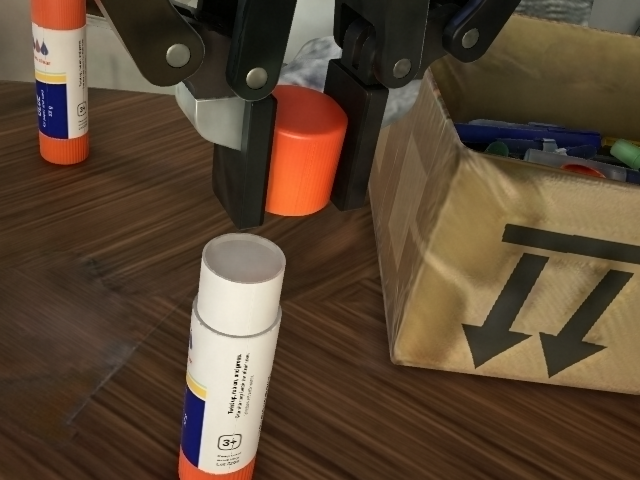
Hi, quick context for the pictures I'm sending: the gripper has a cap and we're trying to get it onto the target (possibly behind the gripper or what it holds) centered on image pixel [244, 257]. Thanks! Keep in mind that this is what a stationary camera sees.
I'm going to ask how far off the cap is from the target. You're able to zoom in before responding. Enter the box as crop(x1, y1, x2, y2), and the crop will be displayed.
crop(100, 90, 380, 370)
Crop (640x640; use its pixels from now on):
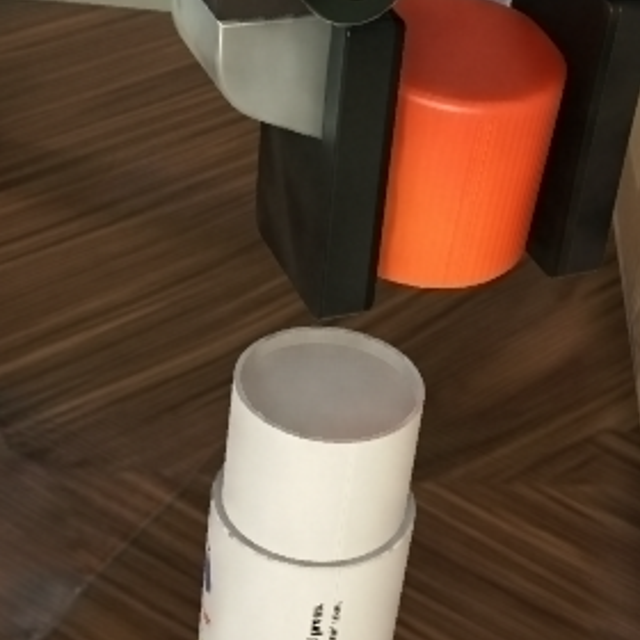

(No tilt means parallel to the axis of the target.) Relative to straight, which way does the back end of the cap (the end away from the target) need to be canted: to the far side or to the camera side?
Far side

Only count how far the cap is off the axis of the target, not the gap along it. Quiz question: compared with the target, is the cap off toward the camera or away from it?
Away from it

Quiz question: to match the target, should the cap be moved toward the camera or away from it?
Toward it

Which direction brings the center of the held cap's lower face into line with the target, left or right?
Left
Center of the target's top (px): (330, 382)
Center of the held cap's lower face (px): (419, 221)
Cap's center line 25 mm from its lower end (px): (454, 45)
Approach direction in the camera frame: [-0.17, 0.81, 0.57]
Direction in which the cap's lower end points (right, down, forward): [-0.19, 0.76, 0.63]
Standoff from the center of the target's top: 18 mm
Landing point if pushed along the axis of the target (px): (399, 341)
